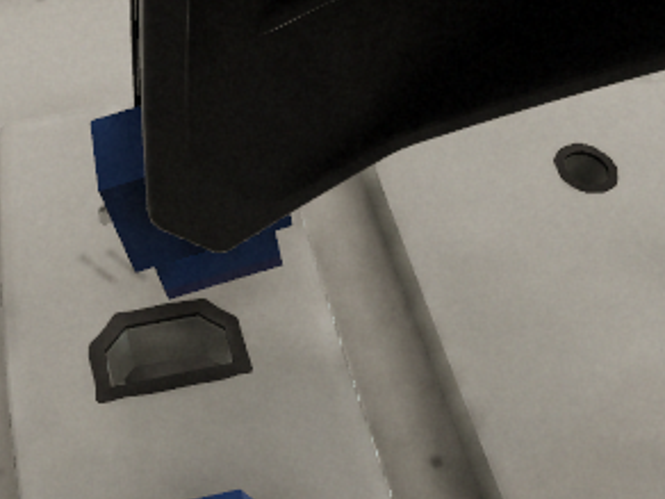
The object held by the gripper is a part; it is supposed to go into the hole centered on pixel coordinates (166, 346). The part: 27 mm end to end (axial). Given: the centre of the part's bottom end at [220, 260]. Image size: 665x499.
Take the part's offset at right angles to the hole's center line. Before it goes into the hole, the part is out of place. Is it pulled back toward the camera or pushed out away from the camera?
Pushed out
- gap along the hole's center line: 12.9 mm

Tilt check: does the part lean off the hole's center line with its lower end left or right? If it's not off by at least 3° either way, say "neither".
right

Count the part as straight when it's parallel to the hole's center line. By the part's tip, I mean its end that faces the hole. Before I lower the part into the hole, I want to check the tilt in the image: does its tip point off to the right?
Yes
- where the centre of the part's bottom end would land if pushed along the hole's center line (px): [222, 314]
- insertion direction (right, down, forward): [-0.24, 0.53, 0.82]
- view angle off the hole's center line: 33°
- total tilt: 10°
